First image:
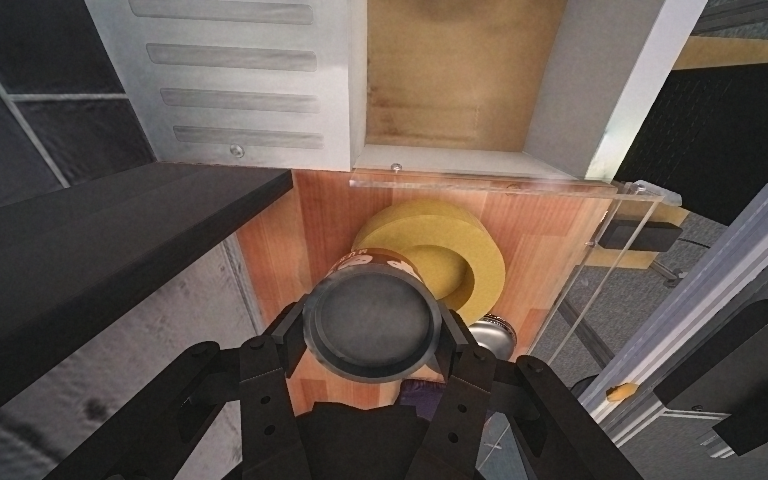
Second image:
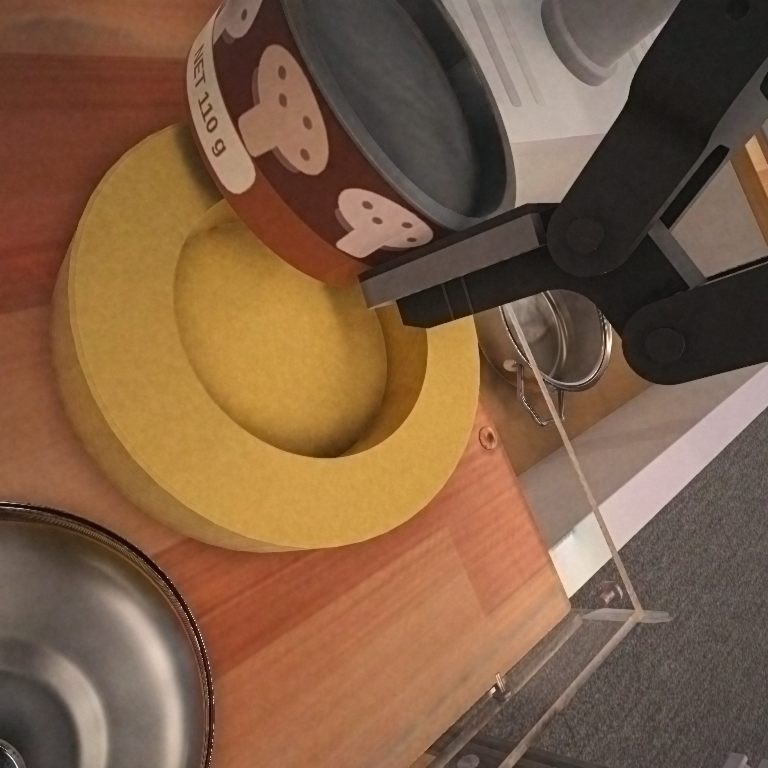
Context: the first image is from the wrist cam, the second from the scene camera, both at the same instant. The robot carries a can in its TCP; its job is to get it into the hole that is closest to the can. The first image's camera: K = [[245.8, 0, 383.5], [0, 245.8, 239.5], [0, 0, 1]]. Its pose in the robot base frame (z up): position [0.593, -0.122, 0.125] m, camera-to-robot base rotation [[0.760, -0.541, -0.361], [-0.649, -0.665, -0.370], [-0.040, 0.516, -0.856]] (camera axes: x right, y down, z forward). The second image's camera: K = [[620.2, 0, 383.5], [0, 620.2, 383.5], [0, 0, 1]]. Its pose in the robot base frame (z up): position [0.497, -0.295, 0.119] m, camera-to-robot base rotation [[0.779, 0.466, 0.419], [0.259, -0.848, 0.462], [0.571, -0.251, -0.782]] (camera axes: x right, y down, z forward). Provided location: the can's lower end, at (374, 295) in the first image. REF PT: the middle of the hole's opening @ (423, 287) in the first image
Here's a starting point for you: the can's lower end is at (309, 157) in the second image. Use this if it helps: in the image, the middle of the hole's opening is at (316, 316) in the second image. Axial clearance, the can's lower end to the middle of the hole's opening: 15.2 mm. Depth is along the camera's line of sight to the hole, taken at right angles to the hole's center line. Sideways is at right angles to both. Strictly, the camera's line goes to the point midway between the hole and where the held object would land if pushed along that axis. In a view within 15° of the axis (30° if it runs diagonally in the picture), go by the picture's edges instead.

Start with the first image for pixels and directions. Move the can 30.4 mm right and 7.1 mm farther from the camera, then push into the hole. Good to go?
No. Swing the can's back end 2 degrees left and 14 degrees farther from the camera, pivoting on its leading end. Then make that move, and push it straight in.
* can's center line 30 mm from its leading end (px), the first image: (371, 328)
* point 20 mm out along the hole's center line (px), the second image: (363, 284)
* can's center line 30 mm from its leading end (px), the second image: (415, 73)
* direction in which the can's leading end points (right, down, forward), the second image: [-0.73, 0.30, 0.61]
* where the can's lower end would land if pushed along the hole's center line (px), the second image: (278, 192)
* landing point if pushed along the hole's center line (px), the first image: (376, 279)
